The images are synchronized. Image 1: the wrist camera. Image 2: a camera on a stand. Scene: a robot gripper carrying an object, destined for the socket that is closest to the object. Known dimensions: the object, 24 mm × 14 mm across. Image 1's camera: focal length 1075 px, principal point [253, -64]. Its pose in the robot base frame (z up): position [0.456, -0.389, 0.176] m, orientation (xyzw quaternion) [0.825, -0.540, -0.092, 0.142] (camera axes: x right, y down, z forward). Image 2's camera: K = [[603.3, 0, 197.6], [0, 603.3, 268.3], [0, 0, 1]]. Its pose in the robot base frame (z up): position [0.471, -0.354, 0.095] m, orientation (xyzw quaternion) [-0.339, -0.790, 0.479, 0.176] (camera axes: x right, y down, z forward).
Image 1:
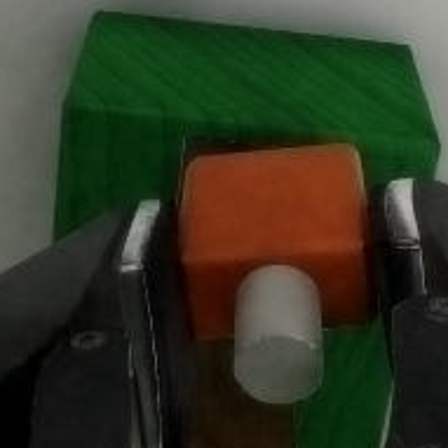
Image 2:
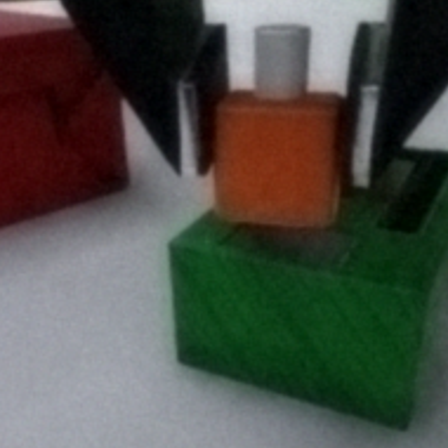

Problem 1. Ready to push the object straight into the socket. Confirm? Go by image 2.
No. Roll the object 14 degrees clockwise, as seen from its rear end. Shift the object 3.2 mm to the right and 6.7 mm away from the viewer. Then slide it straight in.
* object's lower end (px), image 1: [276, 185]
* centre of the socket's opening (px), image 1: [264, 194]
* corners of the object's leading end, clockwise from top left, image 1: [189, 152], [353, 137], [361, 216], [201, 230]
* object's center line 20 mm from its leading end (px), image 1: [277, 276]
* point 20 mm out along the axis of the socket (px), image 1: [265, 278]
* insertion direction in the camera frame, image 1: [0.00, -0.33, 0.94]
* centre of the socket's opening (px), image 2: [290, 238]
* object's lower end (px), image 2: [276, 214]
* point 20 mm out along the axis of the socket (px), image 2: [293, 151]
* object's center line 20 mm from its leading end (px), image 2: [279, 117]
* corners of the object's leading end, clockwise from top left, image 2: [228, 199], [335, 206], [330, 231], [214, 222]
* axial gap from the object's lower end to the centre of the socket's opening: 8.8 mm
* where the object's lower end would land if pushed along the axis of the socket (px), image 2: [275, 252]
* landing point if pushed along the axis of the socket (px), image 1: [274, 152]

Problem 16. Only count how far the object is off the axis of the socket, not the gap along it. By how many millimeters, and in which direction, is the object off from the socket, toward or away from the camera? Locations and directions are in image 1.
7.2 mm toward the camera

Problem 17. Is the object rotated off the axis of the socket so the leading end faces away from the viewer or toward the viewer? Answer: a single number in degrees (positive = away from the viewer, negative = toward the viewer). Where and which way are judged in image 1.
-1
